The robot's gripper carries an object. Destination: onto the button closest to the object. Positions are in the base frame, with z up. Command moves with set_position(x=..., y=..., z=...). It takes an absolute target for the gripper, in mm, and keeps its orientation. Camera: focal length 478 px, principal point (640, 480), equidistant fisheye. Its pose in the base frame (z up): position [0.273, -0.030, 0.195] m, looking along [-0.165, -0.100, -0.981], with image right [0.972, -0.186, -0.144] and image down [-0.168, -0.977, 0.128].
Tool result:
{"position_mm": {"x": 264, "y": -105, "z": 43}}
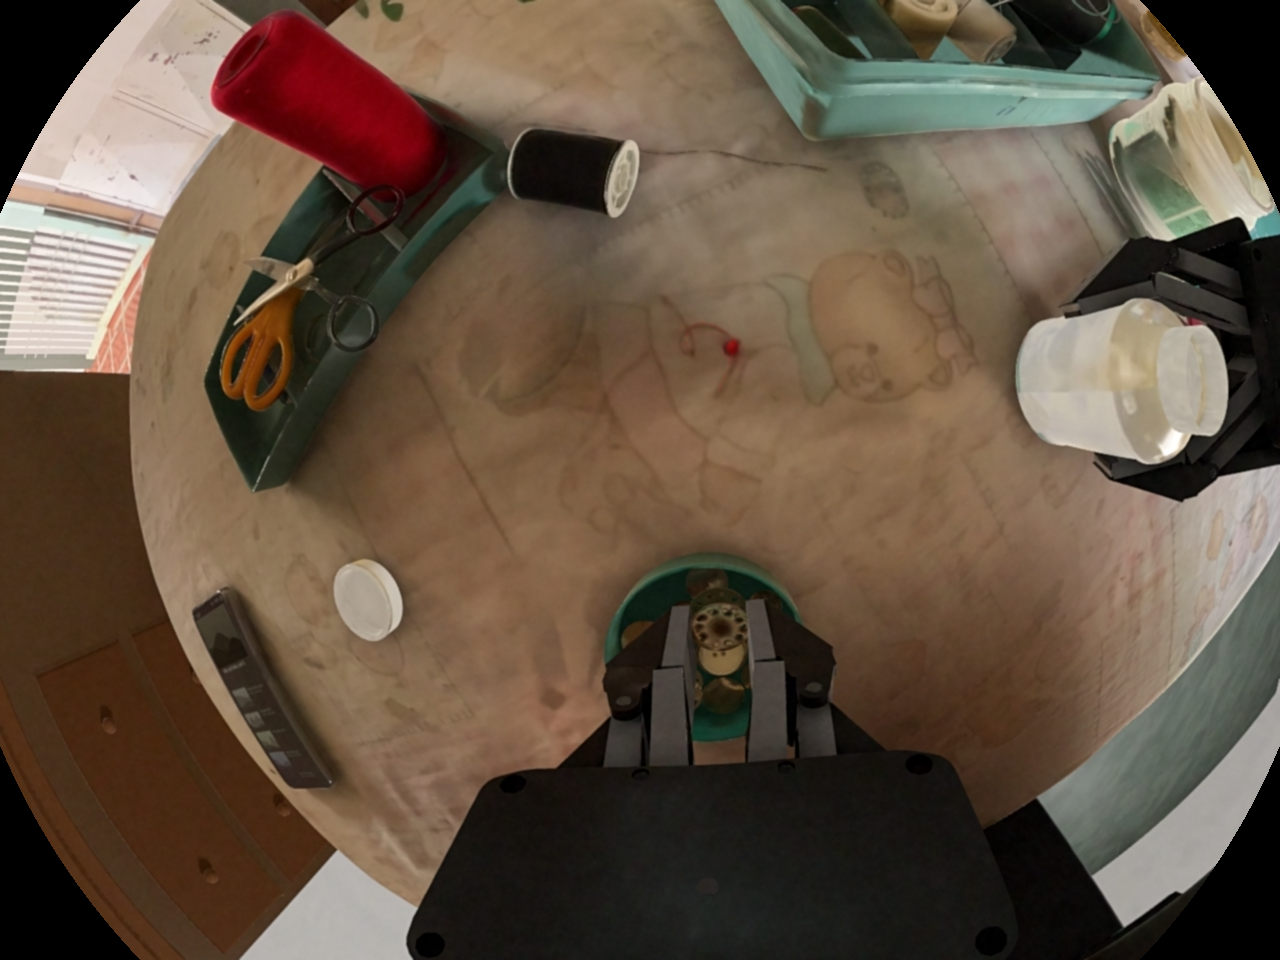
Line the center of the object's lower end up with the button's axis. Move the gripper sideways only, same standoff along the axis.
set_position(x=260, y=-105, z=43)
